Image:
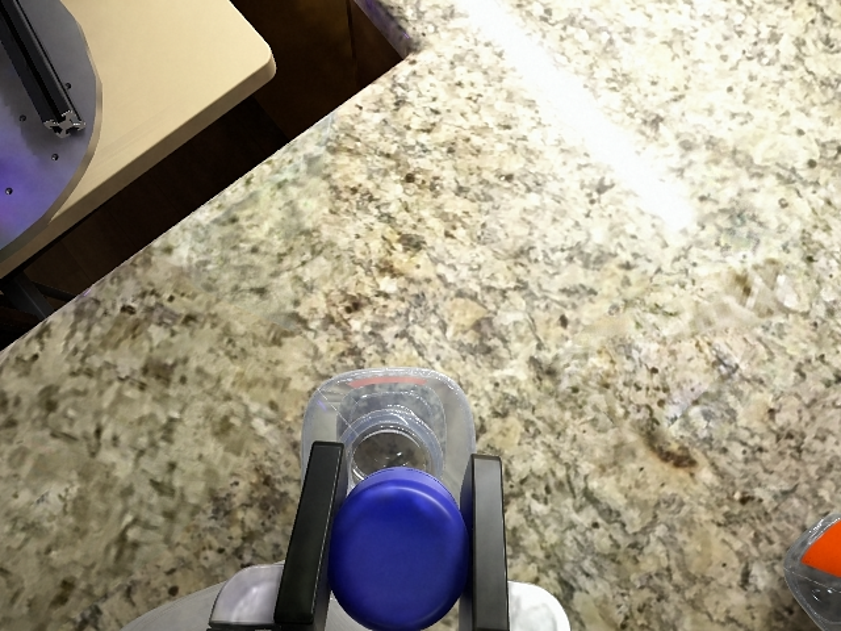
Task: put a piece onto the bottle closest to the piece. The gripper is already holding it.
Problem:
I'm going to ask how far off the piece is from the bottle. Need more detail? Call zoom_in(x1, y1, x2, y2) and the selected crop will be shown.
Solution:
zoom_in(230, 341, 520, 631)
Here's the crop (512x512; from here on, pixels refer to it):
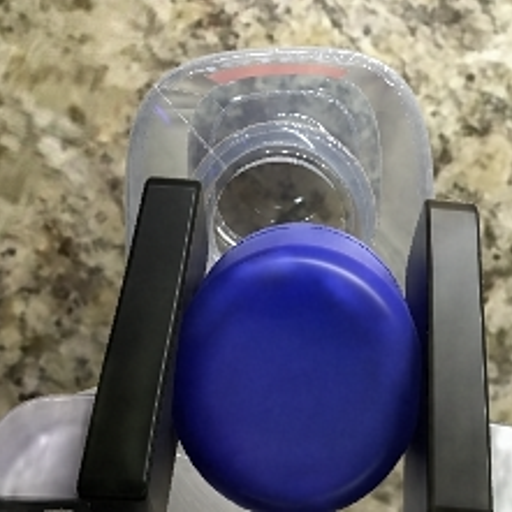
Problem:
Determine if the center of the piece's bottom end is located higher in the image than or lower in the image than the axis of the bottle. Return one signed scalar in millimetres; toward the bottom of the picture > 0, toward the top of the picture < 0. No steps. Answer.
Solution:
12.9
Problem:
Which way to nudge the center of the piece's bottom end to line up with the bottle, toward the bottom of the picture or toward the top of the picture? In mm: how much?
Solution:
12.9 mm up
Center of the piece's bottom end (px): (299, 338)
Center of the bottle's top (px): (277, 235)
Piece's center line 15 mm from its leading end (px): (296, 368)
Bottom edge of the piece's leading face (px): (298, 460)
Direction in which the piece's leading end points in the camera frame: [-0.02, 0.17, 0.99]
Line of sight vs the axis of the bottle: 7°
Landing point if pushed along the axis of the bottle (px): (298, 327)
